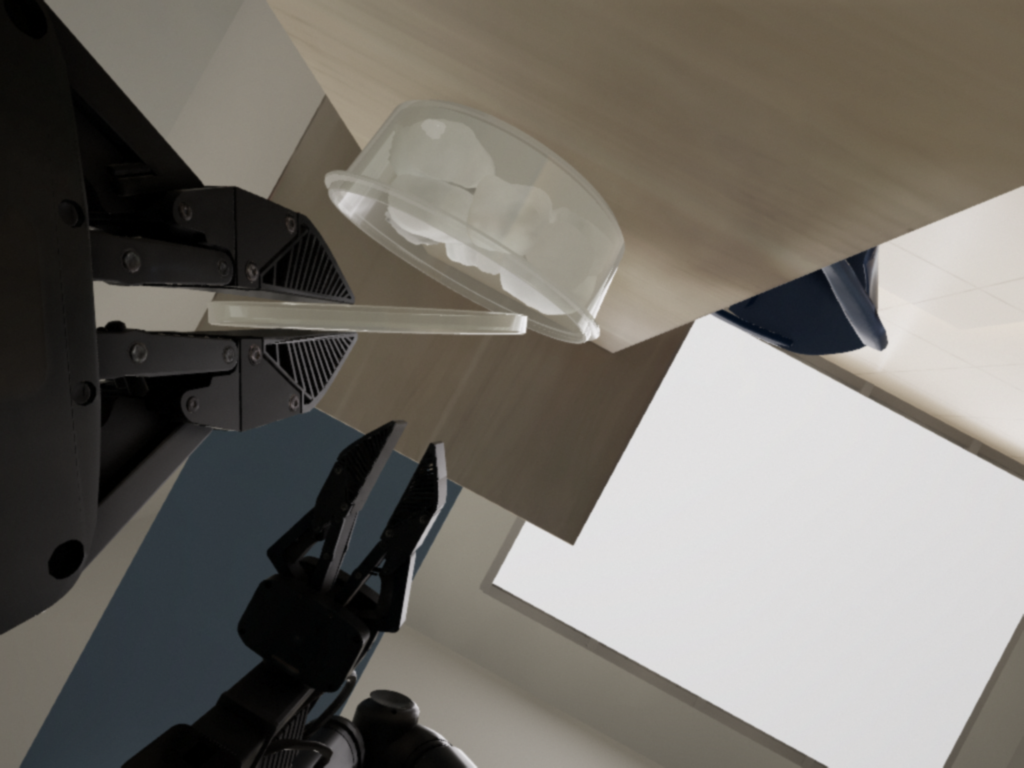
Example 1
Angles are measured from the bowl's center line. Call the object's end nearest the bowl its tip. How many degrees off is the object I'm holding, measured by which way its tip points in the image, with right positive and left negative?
-27°
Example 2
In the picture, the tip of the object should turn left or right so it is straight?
right
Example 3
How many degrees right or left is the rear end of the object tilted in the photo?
27° right.
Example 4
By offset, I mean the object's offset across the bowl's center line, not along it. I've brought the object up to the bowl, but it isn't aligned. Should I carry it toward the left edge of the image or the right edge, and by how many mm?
The right edge, 28 mm
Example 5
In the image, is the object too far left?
Yes
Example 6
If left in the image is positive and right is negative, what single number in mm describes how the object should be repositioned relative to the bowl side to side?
-28 mm
